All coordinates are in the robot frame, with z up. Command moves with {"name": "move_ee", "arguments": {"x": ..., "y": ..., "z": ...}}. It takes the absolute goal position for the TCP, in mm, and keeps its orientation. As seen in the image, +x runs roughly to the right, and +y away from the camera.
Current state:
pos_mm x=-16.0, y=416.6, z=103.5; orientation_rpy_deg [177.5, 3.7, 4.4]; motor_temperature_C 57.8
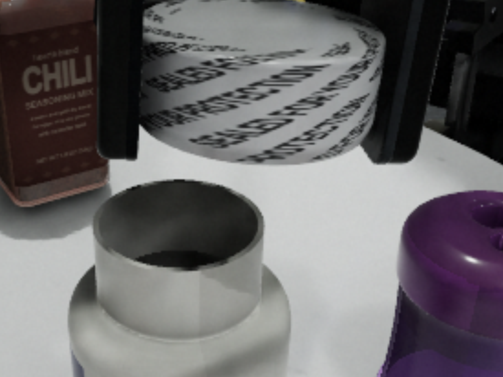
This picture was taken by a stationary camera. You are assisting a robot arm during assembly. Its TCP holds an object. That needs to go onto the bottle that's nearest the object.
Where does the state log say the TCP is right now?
x=-16.0, y=416.6, z=103.5
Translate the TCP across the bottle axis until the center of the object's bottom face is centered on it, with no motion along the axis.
{"name": "move_ee", "arguments": {"x": -28.2, "y": 425.7, "z": 103.5}}
